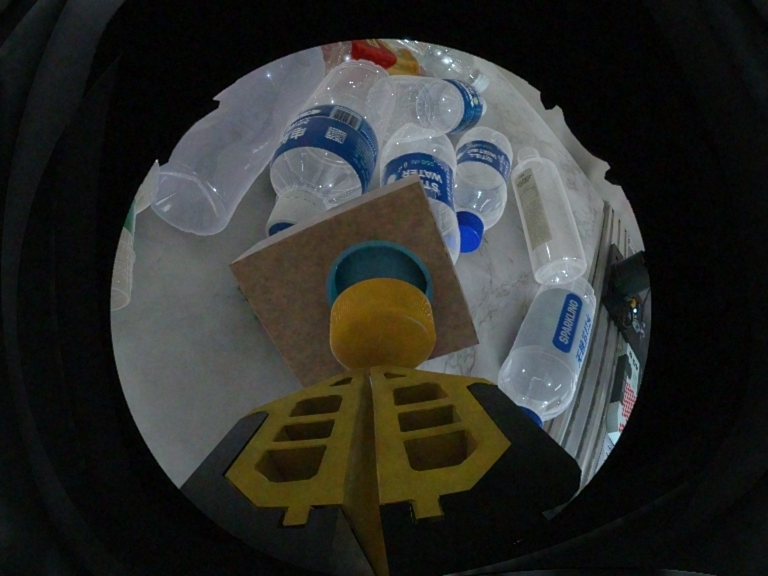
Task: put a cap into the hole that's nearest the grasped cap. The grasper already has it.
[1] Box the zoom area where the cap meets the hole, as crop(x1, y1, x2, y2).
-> crop(280, 220, 470, 410)
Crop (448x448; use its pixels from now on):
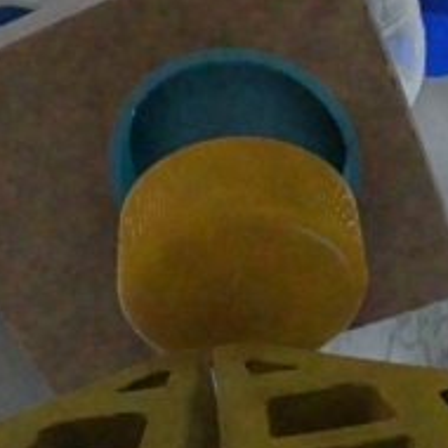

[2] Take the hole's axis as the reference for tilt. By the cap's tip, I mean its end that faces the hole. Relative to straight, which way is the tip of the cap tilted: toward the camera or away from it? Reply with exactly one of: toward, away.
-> toward

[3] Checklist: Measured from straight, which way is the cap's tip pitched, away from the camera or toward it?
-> The tip is pitched 13° toward the camera.

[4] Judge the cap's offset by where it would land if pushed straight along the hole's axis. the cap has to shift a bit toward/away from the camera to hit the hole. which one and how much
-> toward, 1.5 mm

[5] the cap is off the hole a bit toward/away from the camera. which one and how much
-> away, 1.5 mm

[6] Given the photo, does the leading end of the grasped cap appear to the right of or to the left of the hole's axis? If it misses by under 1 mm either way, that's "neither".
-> right

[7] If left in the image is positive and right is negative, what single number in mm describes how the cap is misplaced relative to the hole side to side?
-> -2.4 mm

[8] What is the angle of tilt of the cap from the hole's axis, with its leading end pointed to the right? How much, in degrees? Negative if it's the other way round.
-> -10
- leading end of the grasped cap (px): [239, 230]
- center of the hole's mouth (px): [232, 171]
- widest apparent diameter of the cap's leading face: 237 px
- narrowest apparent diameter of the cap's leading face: 172 px
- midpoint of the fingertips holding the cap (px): [218, 367]
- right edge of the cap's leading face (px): [353, 239]
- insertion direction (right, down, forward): [0.08, -0.41, 0.91]
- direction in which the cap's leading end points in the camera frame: [-0.05, -0.63, 0.78]
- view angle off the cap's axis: 44°
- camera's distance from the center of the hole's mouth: 11.7 cm

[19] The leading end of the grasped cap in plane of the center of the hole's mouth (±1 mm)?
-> no
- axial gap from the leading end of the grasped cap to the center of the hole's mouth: 13.6 mm
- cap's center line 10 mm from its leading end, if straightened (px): [231, 272]
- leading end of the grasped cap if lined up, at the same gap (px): [222, 216]
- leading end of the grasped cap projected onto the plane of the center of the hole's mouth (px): [247, 184]
